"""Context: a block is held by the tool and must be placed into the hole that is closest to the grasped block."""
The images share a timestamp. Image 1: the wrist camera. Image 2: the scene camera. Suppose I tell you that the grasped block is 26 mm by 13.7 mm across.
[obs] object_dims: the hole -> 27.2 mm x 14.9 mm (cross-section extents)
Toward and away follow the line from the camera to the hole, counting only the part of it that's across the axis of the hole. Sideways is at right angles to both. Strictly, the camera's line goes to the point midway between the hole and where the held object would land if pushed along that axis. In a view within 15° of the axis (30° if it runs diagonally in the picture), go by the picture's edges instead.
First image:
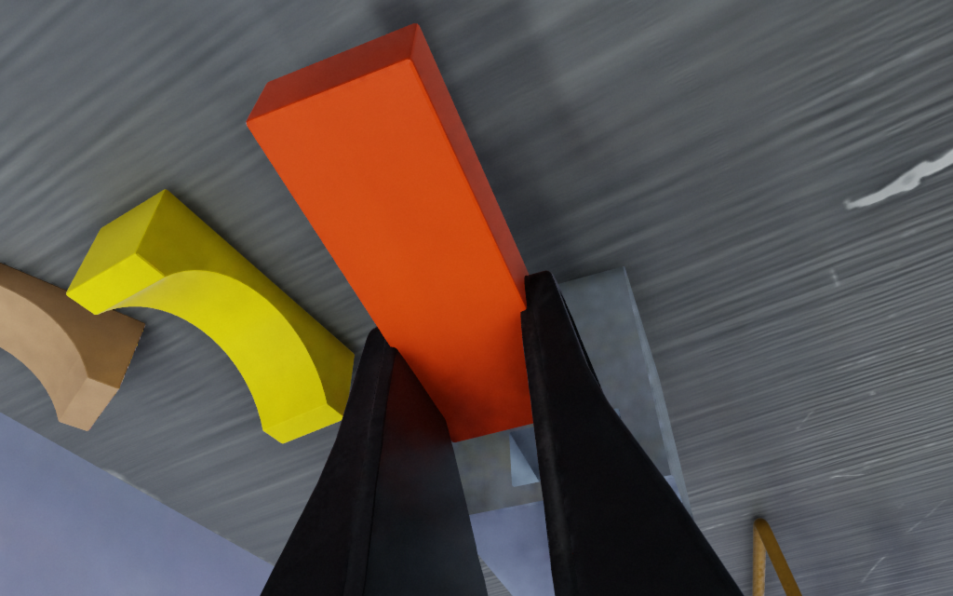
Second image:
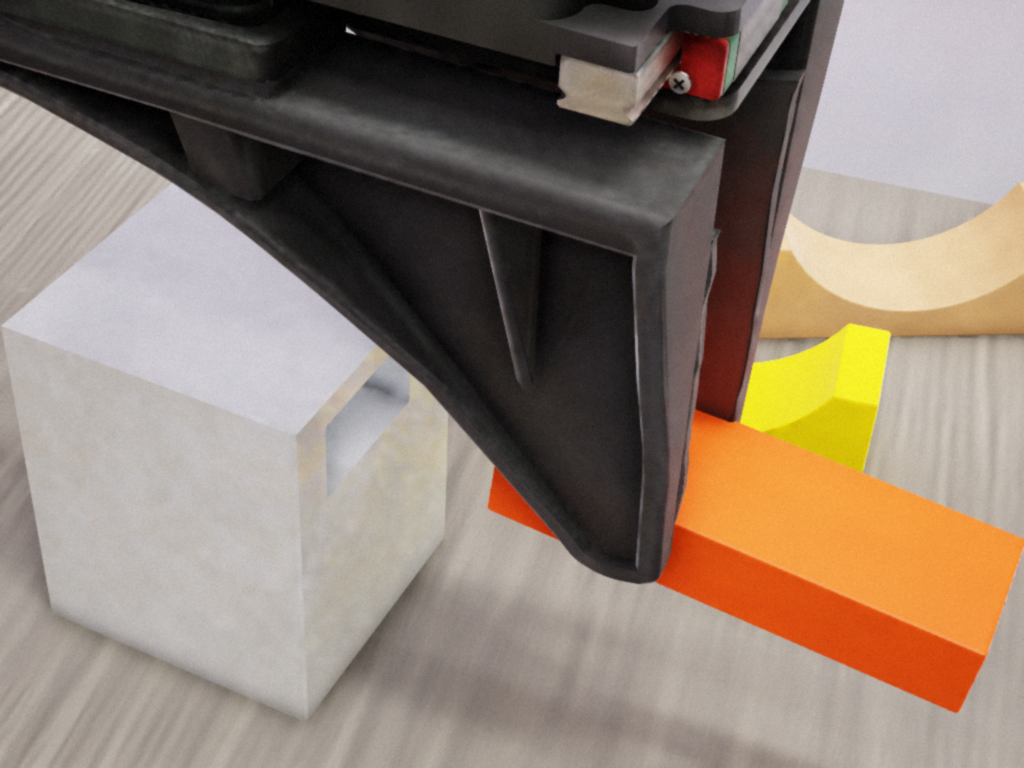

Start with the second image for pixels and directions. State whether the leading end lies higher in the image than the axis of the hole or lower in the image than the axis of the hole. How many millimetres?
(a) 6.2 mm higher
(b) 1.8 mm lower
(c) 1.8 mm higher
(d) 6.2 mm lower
a
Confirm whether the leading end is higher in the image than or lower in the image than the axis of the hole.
higher
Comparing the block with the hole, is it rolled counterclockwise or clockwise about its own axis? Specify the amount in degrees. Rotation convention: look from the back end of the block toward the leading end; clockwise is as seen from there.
counterclockwise, 1°
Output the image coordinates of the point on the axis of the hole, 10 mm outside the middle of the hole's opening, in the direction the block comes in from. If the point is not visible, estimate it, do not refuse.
(424, 433)
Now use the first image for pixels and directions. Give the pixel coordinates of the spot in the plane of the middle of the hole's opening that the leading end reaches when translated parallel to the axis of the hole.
(546, 465)
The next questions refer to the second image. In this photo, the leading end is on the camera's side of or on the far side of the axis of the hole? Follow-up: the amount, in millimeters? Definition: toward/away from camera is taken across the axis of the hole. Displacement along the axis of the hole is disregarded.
far side, 1.0 mm
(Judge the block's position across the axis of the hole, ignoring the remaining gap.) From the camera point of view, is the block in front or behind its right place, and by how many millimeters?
Behind, 1.0 mm
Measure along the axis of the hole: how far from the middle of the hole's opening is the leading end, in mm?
25.4 mm
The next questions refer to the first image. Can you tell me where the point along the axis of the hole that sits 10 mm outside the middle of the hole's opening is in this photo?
(554, 423)
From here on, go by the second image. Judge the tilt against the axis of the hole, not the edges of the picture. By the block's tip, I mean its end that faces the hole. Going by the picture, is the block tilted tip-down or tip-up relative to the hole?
tip-up
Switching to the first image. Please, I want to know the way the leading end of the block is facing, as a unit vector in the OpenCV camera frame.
[0.37, 0.71, 0.60]
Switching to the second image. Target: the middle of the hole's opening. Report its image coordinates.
(369, 413)
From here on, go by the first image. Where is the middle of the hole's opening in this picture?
(566, 447)
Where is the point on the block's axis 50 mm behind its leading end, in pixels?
(409, 214)
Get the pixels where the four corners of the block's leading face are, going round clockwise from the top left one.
(454, 394), (569, 364), (575, 414), (452, 444)
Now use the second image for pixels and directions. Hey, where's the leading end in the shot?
(526, 428)
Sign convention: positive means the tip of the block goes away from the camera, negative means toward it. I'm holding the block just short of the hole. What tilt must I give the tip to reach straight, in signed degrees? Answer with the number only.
4
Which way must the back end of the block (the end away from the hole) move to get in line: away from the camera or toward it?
Toward it
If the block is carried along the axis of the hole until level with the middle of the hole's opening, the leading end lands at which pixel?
(384, 378)
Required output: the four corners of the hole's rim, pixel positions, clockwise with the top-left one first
(410, 331), (409, 400), (327, 498), (325, 427)
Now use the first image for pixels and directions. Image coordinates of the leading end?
(511, 403)
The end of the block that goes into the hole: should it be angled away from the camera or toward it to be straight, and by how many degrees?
Away from the camera, 5°
